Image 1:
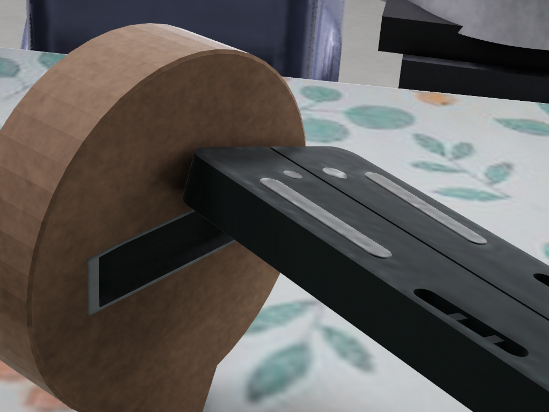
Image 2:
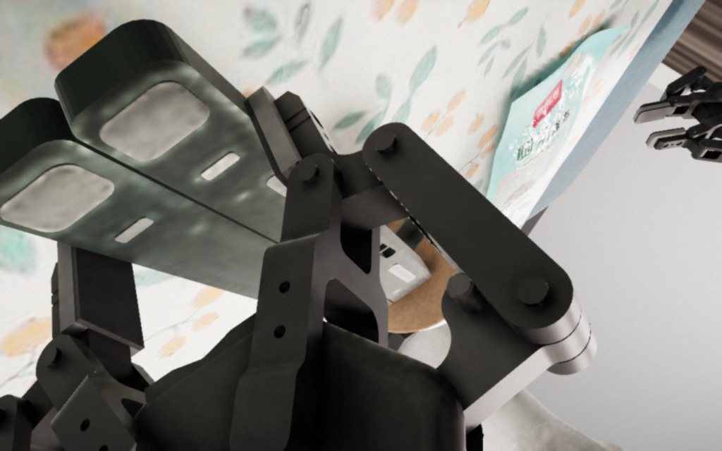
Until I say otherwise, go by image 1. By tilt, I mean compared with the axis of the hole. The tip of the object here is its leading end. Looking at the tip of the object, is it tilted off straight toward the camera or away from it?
Away

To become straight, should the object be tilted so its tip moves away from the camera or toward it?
It should be tilted so its tip moves toward the camera.

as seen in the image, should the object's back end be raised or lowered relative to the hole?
it should be raised.

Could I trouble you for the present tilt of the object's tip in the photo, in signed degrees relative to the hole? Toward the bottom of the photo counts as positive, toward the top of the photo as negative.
-7°

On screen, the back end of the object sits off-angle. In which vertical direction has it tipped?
Down

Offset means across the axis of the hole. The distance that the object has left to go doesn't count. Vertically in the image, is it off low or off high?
High

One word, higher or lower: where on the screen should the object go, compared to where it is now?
lower

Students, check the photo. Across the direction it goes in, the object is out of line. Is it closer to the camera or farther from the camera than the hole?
Farther

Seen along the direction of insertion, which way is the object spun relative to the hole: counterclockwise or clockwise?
It's spun clockwise.
